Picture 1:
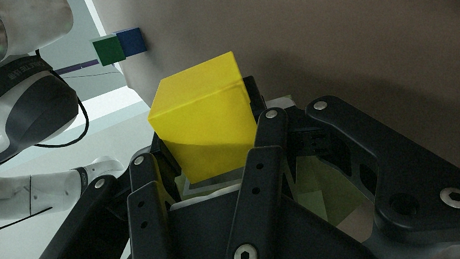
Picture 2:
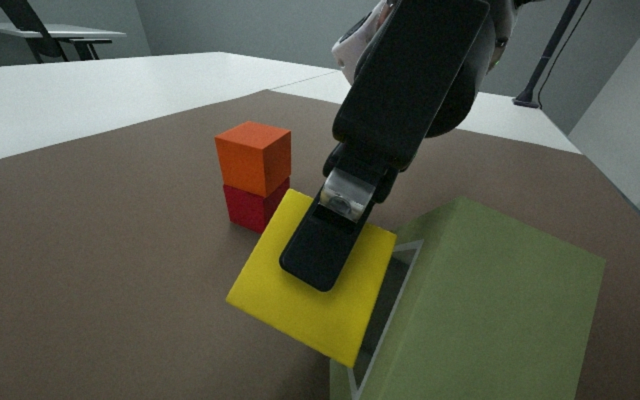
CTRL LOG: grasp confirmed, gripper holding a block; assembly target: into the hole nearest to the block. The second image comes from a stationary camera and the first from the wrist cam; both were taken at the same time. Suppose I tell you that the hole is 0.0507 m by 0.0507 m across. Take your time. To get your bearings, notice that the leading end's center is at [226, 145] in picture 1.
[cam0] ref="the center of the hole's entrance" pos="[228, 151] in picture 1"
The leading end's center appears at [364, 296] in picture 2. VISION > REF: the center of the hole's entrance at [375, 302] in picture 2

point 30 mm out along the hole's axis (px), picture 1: [210, 116]
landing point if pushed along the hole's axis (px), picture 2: [375, 302]
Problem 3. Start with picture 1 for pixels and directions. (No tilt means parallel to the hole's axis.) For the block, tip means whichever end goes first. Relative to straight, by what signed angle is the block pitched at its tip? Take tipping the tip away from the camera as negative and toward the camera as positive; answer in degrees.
+3°
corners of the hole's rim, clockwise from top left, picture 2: [385, 253], [417, 248], [357, 392], [346, 340]
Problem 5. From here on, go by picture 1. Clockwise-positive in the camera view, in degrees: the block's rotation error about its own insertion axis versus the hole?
-9°
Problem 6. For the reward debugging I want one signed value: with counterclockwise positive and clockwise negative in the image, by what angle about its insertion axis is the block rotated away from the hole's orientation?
9°
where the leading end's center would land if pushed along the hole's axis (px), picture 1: [229, 151]
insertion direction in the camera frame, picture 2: [0.89, 0.44, -0.15]
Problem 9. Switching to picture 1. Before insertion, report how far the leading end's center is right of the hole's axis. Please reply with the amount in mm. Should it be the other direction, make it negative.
0.4
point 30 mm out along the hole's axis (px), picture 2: [315, 270]
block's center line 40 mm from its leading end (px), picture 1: [201, 93]
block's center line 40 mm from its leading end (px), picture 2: [285, 257]
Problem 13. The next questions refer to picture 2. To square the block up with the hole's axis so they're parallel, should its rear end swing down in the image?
no
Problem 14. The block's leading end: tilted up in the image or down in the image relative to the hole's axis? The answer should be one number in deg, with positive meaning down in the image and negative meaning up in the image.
-3
